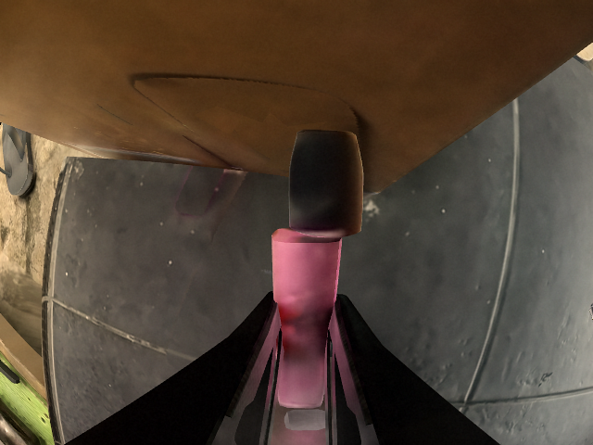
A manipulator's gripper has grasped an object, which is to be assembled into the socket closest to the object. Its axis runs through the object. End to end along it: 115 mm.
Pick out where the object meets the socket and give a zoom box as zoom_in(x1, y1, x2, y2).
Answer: zoom_in(160, 245, 360, 445)
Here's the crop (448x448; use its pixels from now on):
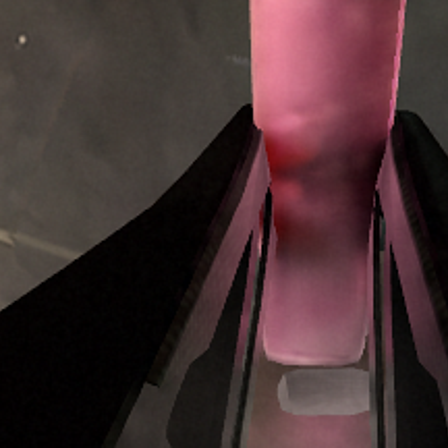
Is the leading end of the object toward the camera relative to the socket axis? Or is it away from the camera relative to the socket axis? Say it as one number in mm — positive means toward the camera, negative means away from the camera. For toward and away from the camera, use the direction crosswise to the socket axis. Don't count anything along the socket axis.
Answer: -3
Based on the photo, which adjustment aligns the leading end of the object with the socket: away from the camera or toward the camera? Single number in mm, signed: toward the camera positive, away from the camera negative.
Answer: +3
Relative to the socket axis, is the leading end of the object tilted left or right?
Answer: left
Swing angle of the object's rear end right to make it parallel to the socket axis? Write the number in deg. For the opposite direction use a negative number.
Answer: -4.0
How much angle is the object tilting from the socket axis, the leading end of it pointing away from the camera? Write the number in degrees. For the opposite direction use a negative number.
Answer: -0.7
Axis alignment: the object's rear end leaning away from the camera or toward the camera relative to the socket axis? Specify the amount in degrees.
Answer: away, 0.7 degrees
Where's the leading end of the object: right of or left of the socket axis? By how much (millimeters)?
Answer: left, 2 mm
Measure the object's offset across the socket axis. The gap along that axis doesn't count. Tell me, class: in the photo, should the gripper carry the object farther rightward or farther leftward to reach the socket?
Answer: It should carry it farther rightward.
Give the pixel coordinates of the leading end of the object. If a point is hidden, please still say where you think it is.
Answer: (313, 345)
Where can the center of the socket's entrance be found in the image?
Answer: (326, 391)
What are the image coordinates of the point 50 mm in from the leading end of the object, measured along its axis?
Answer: (320, 179)
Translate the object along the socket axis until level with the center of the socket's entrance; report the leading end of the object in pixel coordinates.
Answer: (317, 382)
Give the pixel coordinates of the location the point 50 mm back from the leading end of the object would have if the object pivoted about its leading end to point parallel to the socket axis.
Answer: (298, 183)
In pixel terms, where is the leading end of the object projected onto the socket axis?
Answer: (323, 355)
